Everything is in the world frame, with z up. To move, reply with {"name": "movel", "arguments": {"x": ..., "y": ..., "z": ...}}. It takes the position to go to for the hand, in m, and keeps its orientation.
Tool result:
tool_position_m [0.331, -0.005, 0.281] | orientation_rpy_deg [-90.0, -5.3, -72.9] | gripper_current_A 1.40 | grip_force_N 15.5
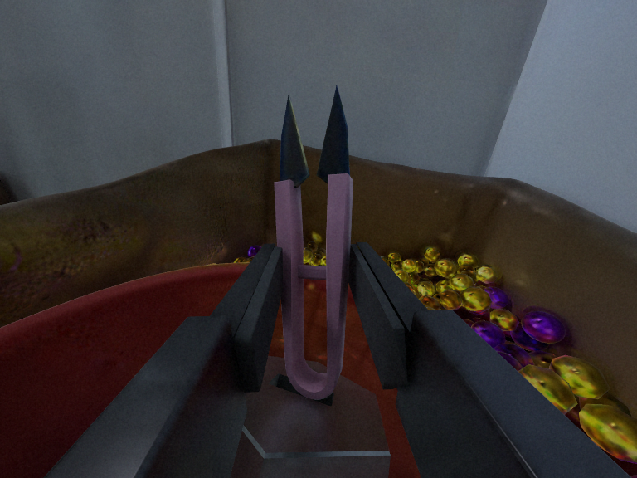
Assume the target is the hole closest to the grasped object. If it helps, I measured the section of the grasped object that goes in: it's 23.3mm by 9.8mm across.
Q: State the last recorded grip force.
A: 15.5 N
